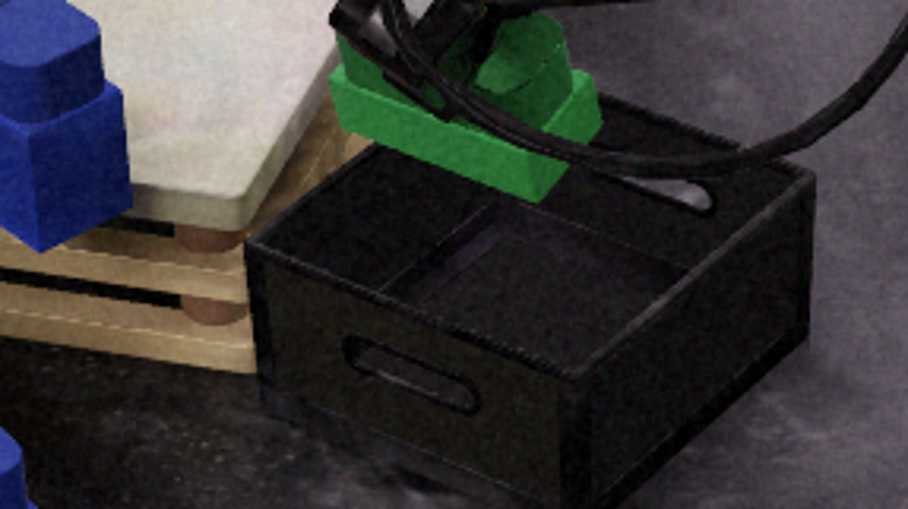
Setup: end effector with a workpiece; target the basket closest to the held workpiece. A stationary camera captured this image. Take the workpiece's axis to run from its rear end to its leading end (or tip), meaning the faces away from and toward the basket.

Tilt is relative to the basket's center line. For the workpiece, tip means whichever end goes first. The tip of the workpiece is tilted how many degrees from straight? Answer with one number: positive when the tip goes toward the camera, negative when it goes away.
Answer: -12°
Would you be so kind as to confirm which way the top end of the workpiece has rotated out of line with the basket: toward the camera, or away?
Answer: Toward
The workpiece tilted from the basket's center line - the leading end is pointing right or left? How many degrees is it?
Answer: Right, 8°
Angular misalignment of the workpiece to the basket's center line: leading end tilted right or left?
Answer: Right
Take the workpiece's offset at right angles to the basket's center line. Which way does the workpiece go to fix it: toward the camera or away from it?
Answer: Away from the camera, 15 mm.
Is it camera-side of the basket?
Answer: Yes.
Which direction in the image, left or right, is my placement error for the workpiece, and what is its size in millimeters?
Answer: Left, 15 mm
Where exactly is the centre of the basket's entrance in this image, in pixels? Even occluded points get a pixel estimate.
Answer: [532, 206]
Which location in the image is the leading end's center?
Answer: [471, 126]
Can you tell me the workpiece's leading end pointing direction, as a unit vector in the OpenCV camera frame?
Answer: [0.14, 0.69, 0.71]
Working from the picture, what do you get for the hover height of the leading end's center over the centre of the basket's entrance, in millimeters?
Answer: 37 mm
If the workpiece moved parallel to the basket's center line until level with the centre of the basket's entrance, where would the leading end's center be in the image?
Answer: [476, 243]
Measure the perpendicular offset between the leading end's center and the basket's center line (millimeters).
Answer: 22 mm
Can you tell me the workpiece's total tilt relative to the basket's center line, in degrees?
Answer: 14°
